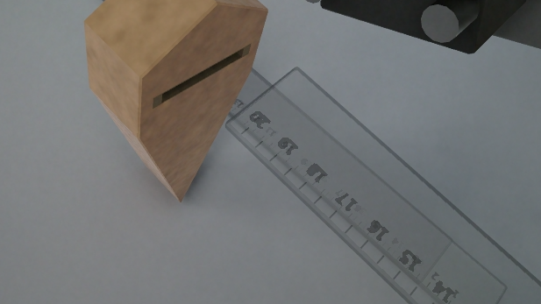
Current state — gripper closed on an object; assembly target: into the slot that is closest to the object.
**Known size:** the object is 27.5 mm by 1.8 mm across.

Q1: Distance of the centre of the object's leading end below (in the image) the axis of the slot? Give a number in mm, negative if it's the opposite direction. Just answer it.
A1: -6.5
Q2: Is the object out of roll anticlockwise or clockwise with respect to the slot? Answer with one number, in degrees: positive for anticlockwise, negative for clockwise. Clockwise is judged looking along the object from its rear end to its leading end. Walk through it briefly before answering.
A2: Across its leading end, its midline runs from (224, 124) to (296, 67)
Matched to the slot, that would run from (225, 120) to (294, 71)
So it's rolled about 8° anticlockwise
Answer: 8
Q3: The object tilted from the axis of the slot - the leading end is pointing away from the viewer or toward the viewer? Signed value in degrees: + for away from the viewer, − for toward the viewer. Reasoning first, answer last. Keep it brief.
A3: If it were straight, the object would be seen about 70° from end-on
It's seen about 74° from end-on
Its rear end leans 74 - 70 = 4° away from the viewer, so its leading end points toward the viewer
Answer: -4
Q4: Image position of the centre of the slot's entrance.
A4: (204, 74)
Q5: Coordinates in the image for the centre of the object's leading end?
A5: (261, 94)
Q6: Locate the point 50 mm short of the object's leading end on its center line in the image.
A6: (406, 228)
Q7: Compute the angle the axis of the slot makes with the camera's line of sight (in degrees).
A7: 64°
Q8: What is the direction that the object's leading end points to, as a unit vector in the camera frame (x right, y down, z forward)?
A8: [-0.71, -0.67, 0.21]
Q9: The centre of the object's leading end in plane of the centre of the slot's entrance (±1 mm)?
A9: No
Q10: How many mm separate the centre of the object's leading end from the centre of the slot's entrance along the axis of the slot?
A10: 16.4 mm
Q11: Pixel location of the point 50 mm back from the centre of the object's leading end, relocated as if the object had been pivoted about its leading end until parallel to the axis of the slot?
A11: (406, 229)
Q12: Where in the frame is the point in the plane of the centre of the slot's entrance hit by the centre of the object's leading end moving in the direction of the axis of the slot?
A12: (220, 56)
